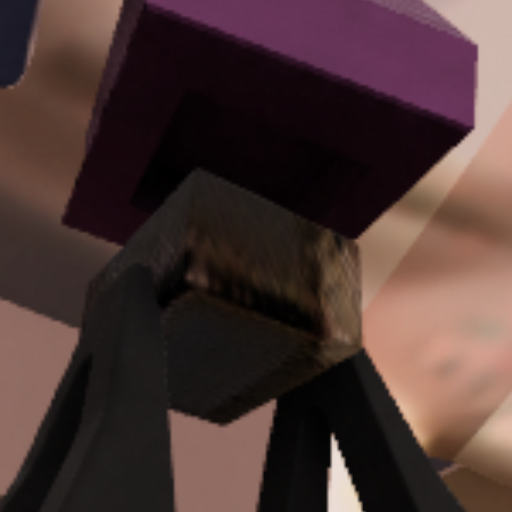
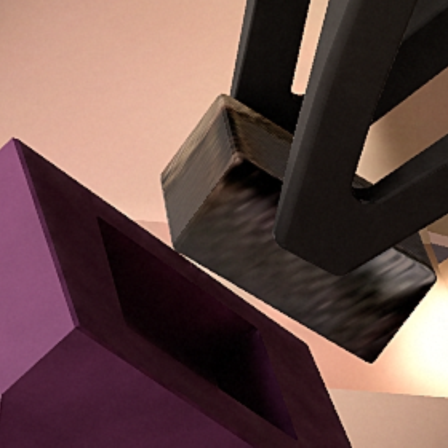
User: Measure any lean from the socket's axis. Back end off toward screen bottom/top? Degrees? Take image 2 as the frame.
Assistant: Toward screen top, 10°
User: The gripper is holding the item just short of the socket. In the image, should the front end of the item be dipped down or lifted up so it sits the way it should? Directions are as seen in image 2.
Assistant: up
